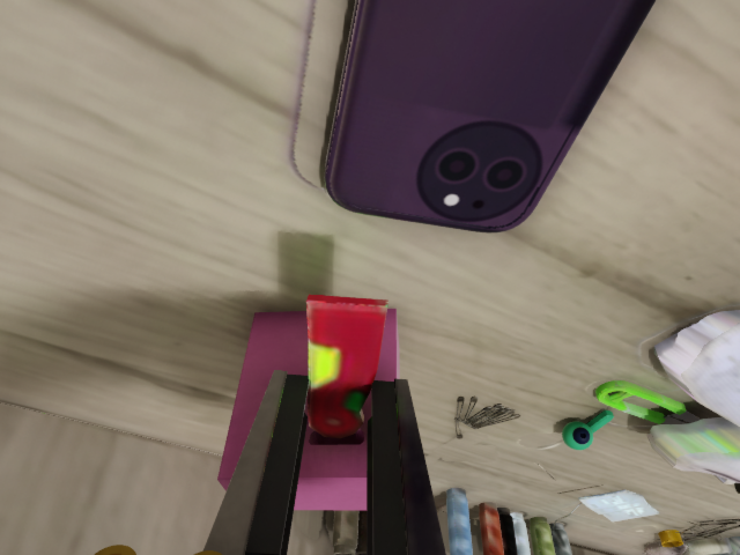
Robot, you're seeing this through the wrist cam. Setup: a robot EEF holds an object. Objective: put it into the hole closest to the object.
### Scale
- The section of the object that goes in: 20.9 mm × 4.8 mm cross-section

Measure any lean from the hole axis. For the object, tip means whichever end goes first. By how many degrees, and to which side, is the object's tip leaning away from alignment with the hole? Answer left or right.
11.2 degrees, left

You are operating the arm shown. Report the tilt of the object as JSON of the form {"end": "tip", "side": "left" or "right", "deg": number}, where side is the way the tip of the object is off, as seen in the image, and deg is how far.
{"end": "tip", "side": "left", "deg": 11.2}

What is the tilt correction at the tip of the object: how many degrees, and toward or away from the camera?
2.0° away from the camera

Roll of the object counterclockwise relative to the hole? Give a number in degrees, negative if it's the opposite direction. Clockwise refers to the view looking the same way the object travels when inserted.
+2.3

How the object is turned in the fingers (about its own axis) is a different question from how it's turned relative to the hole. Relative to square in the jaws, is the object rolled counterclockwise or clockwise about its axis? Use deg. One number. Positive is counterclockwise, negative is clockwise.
+1.9

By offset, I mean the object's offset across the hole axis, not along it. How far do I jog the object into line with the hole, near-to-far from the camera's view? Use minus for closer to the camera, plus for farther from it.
+1.6 mm

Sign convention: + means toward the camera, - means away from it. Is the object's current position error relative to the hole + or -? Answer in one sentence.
The error is +.

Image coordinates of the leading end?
(334, 434)

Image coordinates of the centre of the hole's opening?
(336, 437)

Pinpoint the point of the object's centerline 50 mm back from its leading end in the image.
(342, 348)

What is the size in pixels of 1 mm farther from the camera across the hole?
2.4

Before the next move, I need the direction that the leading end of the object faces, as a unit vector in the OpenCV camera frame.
[-0.09, 0.74, 0.67]

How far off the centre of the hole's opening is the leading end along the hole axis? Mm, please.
6.4 mm

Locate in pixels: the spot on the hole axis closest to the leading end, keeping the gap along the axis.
(334, 430)

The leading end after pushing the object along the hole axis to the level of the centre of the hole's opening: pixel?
(336, 441)
